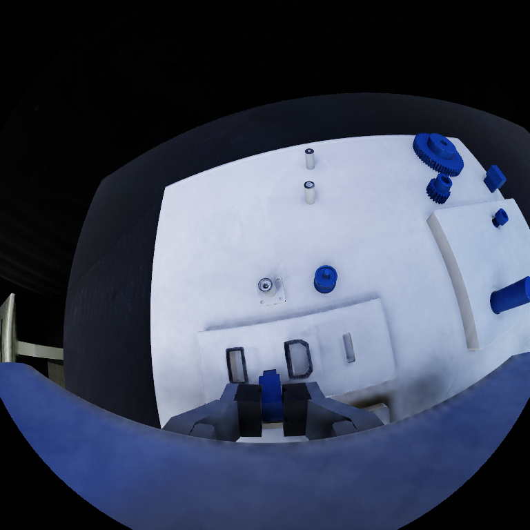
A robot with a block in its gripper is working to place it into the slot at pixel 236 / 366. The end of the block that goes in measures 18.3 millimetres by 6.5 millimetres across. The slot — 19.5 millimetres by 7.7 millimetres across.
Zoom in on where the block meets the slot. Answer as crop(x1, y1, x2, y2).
crop(200, 300, 360, 460)
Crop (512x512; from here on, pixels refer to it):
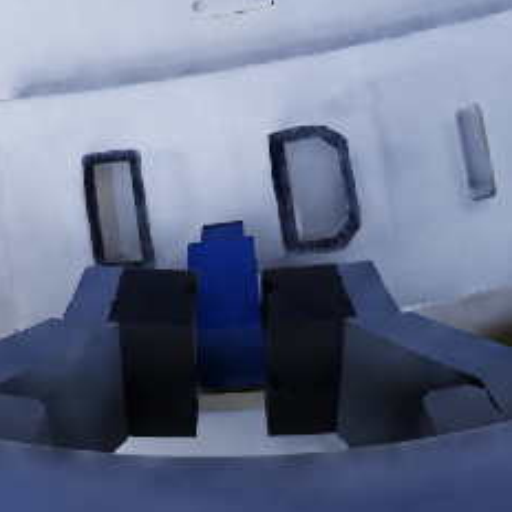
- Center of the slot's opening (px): (116, 212)
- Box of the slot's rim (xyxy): [91, 160, 143, 263]
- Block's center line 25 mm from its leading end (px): (231, 352)
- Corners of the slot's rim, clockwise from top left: (91, 164), (129, 160), (143, 261), (104, 263)
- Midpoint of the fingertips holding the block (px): (230, 307)
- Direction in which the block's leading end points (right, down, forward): [0.03, 0.14, 0.99]
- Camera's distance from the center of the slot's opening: 12.6 cm
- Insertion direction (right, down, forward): [0.22, 0.36, 0.91]
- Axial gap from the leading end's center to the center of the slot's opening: 11 mm
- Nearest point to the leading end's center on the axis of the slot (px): (94, 219)
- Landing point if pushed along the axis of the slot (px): (241, 260)
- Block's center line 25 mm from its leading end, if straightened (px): (193, 310)

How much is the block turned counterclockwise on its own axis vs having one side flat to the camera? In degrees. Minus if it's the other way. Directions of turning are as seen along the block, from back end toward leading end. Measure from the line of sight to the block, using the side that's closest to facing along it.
7

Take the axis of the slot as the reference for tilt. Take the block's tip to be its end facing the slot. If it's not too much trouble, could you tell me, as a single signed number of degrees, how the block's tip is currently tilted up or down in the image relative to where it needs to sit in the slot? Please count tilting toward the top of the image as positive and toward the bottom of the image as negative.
+14°

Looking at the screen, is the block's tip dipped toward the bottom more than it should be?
No

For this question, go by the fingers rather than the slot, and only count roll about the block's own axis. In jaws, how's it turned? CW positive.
-7°

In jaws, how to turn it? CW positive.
+7°

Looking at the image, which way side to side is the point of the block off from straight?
Left

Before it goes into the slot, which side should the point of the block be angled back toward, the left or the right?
It should be angled back toward the right.

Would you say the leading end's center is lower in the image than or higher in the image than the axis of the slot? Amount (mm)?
Lower, 8 mm

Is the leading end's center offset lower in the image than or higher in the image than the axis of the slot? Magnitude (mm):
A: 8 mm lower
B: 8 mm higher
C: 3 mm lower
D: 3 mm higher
A
